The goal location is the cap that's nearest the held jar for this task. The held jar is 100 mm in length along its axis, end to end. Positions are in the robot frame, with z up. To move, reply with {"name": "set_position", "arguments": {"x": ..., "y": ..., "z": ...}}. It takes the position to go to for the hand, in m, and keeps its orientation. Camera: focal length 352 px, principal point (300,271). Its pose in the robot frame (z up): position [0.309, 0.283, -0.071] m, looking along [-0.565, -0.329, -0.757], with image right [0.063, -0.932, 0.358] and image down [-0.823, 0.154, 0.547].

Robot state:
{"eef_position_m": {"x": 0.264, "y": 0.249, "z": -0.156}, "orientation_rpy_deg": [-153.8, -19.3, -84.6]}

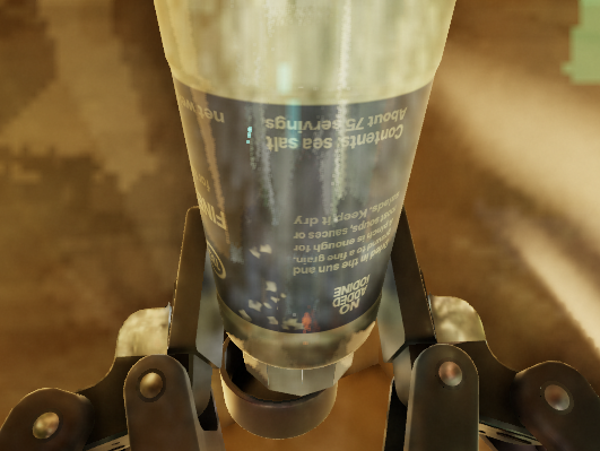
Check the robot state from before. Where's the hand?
{"x": 0.264, "y": 0.249, "z": -0.156}

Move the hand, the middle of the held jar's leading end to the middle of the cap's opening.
{"name": "set_position", "arguments": {"x": 0.254, "y": 0.253, "z": -0.162}}

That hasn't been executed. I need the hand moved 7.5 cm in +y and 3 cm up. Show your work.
Now at {"x": 0.264, "y": 0.249, "z": -0.156}
Move by {"x": 0.000, "y": 0.075, "z": 0.030}
x: 0.264 + 0.000 = 0.264
y: 0.249 + 0.075 = 0.324
z: -0.156 + 0.030 = -0.126
=> {"name": "set_position", "arguments": {"x": 0.264, "y": 0.324, "z": -0.126}}
